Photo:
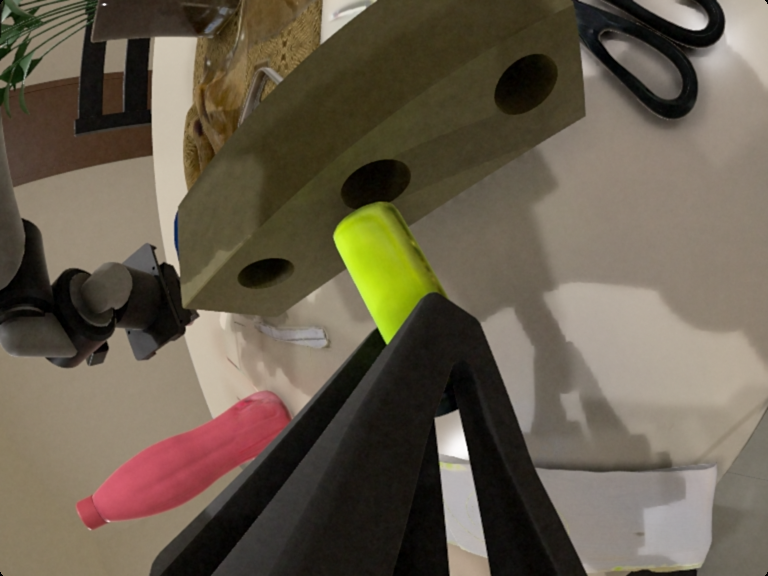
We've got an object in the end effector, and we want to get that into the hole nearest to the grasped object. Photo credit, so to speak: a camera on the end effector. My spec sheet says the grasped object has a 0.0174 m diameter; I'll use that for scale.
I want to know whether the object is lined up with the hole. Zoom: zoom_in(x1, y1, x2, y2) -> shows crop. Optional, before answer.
zoom_in(150, 110, 520, 480)
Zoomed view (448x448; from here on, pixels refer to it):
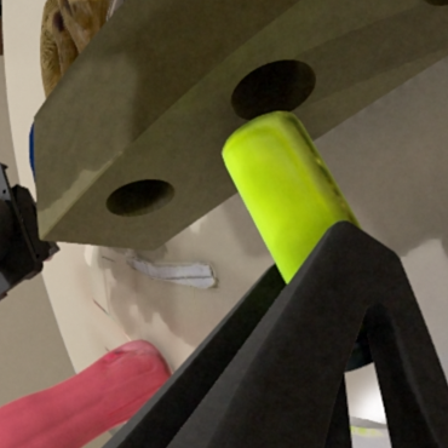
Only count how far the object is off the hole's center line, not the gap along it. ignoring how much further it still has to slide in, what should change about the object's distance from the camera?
make it closer
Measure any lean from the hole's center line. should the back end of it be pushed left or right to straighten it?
left
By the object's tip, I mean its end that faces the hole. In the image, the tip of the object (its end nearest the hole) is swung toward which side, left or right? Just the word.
left
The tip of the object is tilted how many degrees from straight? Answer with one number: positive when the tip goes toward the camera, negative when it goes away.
+10°
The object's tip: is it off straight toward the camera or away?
Toward, by 10°.
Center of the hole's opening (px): (274, 92)
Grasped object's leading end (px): (258, 134)
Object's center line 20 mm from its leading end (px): (305, 219)
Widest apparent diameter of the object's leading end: 84 px
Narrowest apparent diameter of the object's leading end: 33 px
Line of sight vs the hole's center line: 53 deg
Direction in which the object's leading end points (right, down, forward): [-0.46, -0.87, 0.19]
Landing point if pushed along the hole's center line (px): (248, 110)
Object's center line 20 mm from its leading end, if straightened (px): (293, 220)
